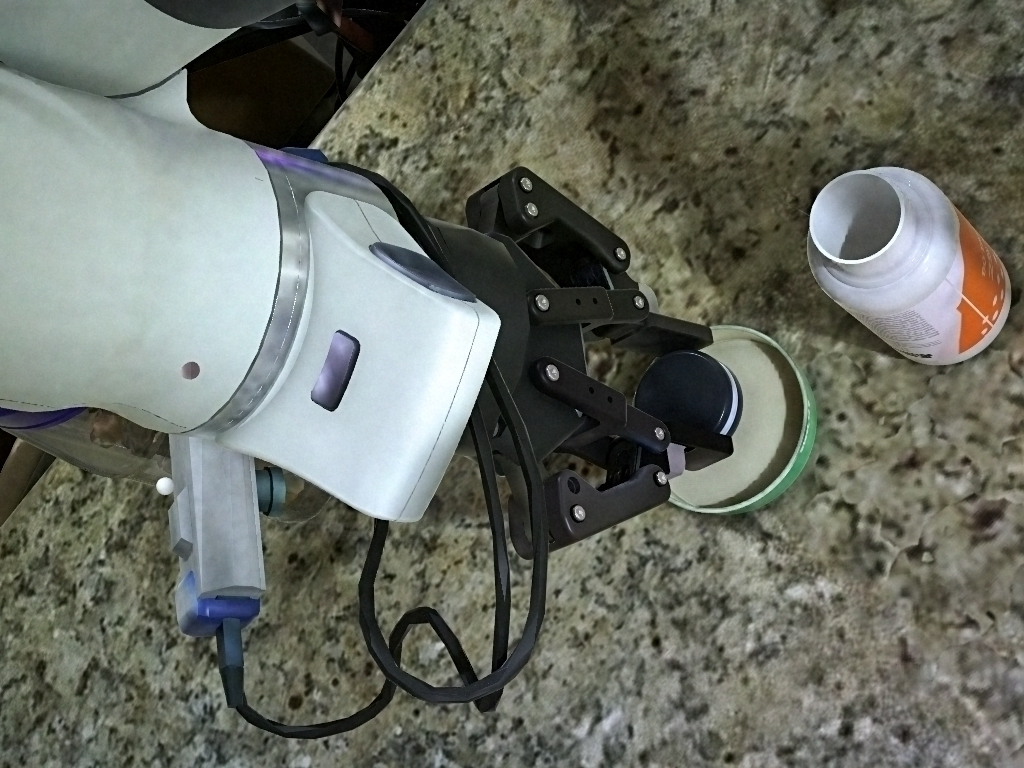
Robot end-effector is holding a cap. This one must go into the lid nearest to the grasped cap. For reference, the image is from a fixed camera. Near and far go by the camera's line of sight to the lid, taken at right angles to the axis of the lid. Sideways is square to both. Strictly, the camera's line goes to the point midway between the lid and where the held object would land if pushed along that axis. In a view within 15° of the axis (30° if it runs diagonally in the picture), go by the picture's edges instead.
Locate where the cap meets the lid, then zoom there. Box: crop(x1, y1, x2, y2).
crop(550, 160, 960, 570)
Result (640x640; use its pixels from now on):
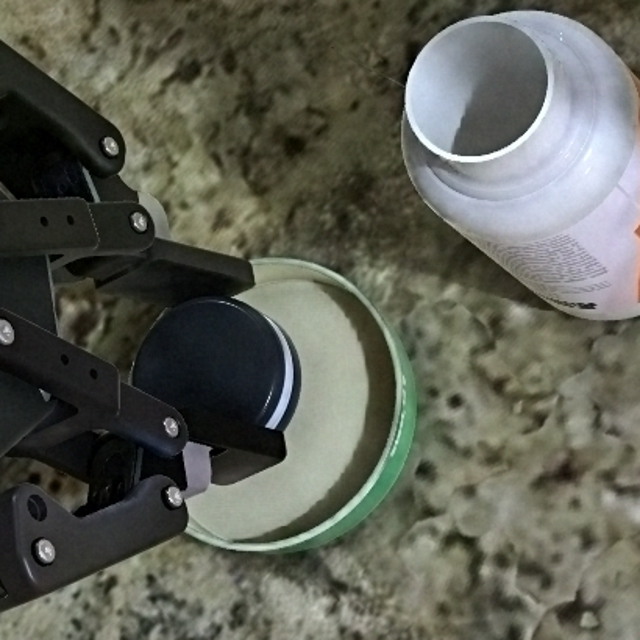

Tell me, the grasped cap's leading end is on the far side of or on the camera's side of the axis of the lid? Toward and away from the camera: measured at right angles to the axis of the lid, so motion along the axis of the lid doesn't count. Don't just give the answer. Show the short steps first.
Leading end at (226, 386), lid at (258, 401)
Gap along the axis ≈ 2.2 mm
Pushed straight in, it lands at (230, 388)
Its miss has a component of 31.1 px away from the camera
Scale that way ≈ 3.66 px/mm
Offset = 31.1 / 3.66 = 8.5 mm
Answer: far side

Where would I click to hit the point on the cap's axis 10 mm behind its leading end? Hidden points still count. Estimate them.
(209, 377)

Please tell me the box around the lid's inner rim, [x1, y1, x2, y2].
[130, 263, 394, 544]

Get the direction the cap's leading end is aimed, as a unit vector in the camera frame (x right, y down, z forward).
[0.51, 0.23, 0.83]

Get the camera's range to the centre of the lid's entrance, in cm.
65.1 cm

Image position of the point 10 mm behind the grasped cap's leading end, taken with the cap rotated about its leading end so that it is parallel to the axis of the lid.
(210, 378)
